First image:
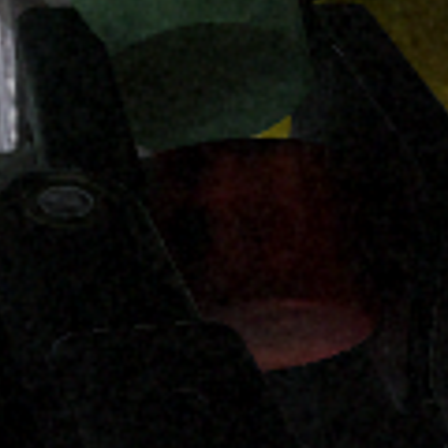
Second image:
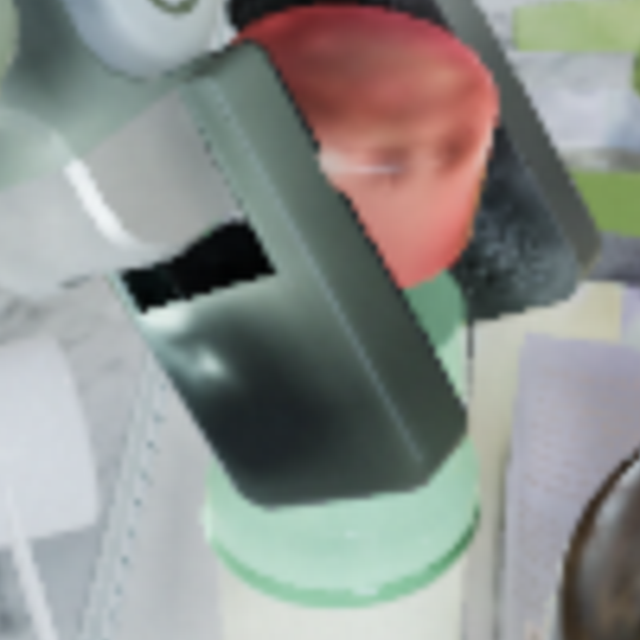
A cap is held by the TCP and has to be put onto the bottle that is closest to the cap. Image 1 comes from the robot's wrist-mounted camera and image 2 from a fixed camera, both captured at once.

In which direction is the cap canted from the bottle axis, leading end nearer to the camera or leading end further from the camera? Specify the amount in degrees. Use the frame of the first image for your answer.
9 deg nearer
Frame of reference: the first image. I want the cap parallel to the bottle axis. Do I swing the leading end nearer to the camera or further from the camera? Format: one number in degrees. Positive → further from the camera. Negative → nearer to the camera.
9
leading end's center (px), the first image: (222, 187)
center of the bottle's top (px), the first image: (200, 90)
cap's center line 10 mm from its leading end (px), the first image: (241, 300)
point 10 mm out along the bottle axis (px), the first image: (219, 185)
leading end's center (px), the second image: (337, 204)
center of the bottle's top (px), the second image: (340, 306)
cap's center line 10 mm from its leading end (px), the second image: (350, 106)
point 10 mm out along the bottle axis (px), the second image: (337, 210)
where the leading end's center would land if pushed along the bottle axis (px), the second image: (340, 305)
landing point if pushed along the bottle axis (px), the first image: (202, 89)
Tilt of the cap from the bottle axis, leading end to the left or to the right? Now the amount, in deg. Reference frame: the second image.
8 deg left
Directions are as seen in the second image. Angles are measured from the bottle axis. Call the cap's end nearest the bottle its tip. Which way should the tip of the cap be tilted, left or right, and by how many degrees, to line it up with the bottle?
Right, 8 degrees
